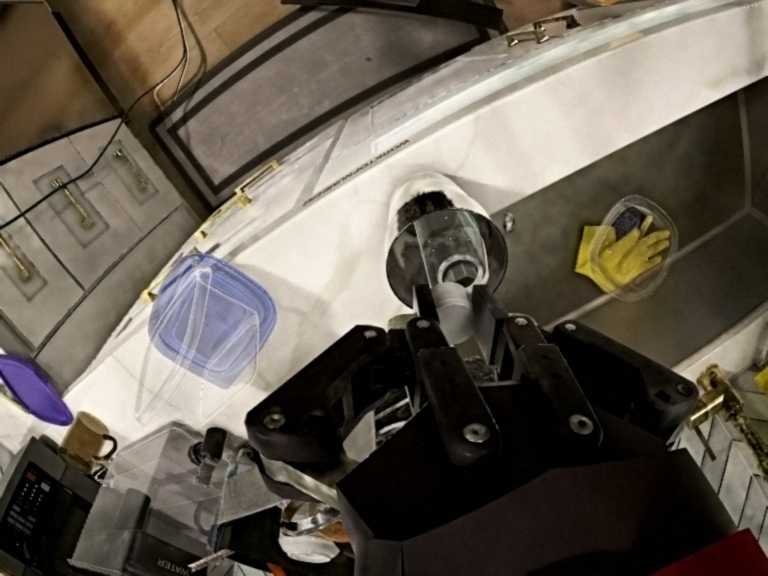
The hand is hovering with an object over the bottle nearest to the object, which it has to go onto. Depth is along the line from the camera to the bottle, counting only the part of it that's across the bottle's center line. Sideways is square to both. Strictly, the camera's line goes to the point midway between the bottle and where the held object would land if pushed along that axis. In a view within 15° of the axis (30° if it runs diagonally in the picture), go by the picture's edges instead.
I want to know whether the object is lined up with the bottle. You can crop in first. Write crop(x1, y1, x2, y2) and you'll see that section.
crop(380, 250, 500, 370)
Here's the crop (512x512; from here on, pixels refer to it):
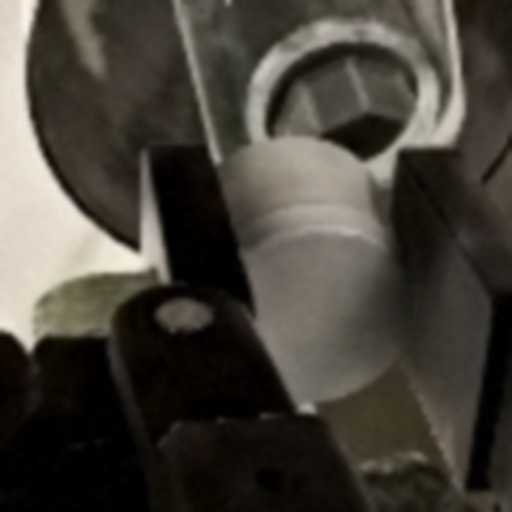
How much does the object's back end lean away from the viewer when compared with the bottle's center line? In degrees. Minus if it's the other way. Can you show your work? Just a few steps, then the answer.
Leading end at (283, 221)
10 mm back along its center line: (297, 273)
If it were straight, that would be at (298, 275)
The difference has a component of 2.0 px toward the viewer
At about 7.13 px/mm, that's 2.0 / 7.13 = 0.3 mm
Its back end leans asin(0.3 / 10) = 2° that way, so its leading end points away from the viewer
So: -2
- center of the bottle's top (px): (366, 168)
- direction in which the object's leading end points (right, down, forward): [-0.01, -0.53, 0.85]
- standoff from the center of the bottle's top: 5.8 mm
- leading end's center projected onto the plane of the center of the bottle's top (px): (274, 192)
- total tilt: 2°
